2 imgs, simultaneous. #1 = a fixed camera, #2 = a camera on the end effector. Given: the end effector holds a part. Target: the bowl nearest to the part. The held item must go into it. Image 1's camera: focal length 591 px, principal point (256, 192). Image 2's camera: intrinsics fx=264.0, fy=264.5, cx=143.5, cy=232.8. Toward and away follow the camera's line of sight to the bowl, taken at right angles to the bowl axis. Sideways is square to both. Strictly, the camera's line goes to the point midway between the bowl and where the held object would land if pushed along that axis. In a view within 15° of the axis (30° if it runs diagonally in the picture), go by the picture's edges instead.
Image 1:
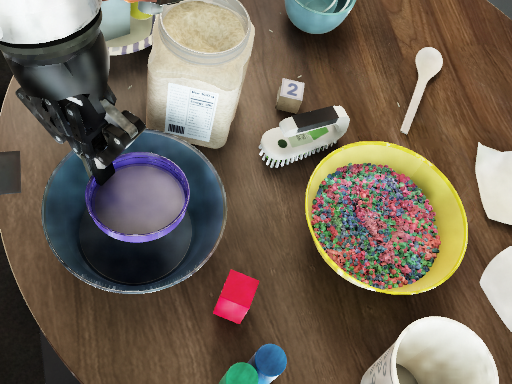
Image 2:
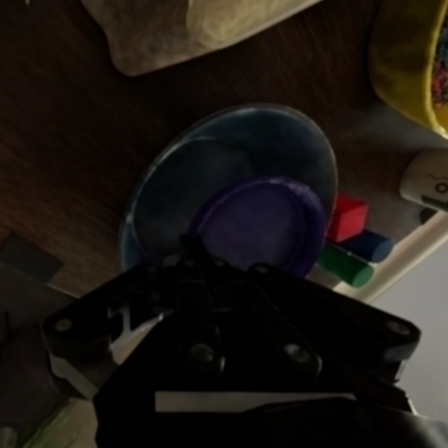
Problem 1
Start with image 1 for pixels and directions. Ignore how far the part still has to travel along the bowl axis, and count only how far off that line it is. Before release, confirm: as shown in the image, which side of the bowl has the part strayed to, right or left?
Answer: Right

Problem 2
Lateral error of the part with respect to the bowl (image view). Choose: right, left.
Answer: Right

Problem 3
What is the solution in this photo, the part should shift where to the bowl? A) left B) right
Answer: A

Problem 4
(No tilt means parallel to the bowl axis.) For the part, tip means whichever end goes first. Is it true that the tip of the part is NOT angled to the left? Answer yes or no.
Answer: yes

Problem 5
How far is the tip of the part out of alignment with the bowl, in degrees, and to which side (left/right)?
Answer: 3.9 degrees, right

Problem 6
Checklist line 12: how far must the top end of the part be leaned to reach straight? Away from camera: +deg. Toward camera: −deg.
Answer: -7.4°

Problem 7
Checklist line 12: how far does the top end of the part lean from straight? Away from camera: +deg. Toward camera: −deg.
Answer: 7.4°

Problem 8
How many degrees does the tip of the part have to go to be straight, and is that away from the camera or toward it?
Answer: 7.4°, away from the camera
